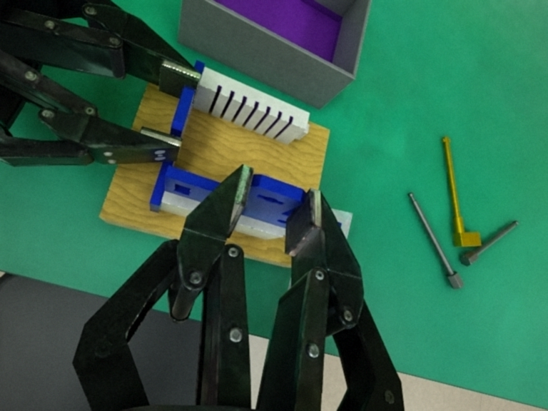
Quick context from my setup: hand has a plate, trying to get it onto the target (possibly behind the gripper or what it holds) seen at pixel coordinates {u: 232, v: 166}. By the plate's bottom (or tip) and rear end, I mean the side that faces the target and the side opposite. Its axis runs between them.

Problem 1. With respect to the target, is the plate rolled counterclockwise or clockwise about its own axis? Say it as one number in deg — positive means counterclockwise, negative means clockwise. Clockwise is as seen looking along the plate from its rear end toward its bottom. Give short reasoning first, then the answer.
Across its bottom, its midline runs from (166, 186) to (314, 233)
Matched to the target, that would run from (165, 188) to (315, 231)
So it's rolled about 1° clockwise
=> -1

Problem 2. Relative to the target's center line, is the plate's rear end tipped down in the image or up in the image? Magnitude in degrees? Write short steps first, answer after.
Bottom at (245, 211)
50 mm back along its center line: (270, 195)
If it were straight, that would be at (273, 197)
The difference has a component of 2.3 px up in the image
At about 2.02 px/mm, that's 2.3 / 2.02 = 1.1 mm
Its rear end leans asin(1.1 / 50) = 1° that way, so its bottom points down in the image
=> 1° up

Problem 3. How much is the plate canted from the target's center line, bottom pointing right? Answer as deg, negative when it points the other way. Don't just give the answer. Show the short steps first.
Bottom at (245, 211)
50 mm back along its center line: (270, 195)
If it were straight, that would be at (273, 197)
The difference has a component of 3.8 px left
At about 1.92 px/mm, that's 3.8 / 1.92 = 2.0 mm
Its rear end leans asin(2.0 / 50) = 2° that way, so its bottom points right
=> 2

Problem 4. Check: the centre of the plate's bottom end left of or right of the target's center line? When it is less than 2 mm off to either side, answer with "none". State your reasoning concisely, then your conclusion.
Bottom at (245, 211), target at (232, 166)
Gap along the axis ≈ 37.2 mm
Pushed straight on, it lands at (231, 218)
Its miss has a component of 0.1 px left
Scale that way ≈ 1.3 px/mm
Offset = 0.1 / 1.3 = 0.1 mm
=> none

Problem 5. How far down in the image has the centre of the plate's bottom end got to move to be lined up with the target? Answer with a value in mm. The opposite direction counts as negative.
-40.0

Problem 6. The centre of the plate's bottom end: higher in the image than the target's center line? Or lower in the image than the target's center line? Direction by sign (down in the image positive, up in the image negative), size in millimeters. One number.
40.0
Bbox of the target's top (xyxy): [97, 56, 330, 269]
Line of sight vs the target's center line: 21°
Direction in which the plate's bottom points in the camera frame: [-0.32, 0.18, 0.93]
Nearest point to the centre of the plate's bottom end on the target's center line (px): (246, 151)
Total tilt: 3°
